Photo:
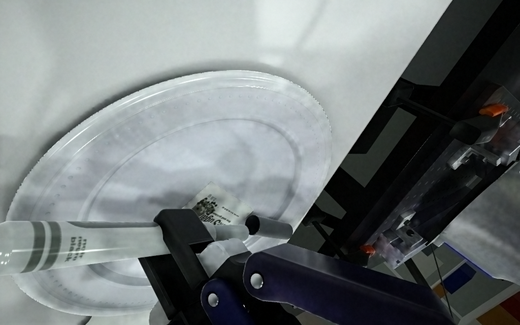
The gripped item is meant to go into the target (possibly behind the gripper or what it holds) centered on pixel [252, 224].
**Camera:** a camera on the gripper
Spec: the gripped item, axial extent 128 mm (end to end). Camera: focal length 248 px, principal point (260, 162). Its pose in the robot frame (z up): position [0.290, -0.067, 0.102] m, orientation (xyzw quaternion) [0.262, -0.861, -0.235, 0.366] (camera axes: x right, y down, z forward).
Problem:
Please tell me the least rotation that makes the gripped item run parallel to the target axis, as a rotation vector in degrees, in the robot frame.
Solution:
[0, 11, 2]

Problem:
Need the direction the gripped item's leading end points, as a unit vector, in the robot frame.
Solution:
[-0.99, 0.03, -0.15]

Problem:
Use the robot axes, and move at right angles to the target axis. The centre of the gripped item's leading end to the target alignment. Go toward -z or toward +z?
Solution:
-z

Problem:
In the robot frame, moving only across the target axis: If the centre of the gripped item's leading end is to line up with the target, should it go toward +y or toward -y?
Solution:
-y

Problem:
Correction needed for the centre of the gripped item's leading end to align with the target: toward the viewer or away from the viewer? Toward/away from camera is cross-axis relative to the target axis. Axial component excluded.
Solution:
Away

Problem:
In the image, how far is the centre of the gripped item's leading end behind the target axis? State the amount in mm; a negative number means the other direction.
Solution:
-3

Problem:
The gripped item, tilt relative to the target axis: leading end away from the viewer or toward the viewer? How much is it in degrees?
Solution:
Away, 10°

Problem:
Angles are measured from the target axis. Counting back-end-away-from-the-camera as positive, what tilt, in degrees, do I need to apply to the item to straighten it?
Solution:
10 degrees

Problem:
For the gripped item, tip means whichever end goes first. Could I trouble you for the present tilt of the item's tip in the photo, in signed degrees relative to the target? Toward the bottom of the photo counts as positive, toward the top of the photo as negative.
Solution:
-6°

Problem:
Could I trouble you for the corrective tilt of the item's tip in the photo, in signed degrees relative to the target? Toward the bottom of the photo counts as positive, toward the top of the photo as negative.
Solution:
+6°
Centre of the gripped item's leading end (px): (242, 232)
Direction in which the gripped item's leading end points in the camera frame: [0.49, 0.21, 0.85]
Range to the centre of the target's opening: 18.6 cm
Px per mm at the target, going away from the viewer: 1.0
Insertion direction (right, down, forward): [0.62, 0.31, 0.73]
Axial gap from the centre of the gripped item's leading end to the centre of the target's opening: 12 mm
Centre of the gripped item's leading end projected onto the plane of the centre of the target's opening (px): (253, 234)
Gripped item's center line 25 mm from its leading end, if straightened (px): (214, 228)
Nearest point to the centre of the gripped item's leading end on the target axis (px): (241, 222)
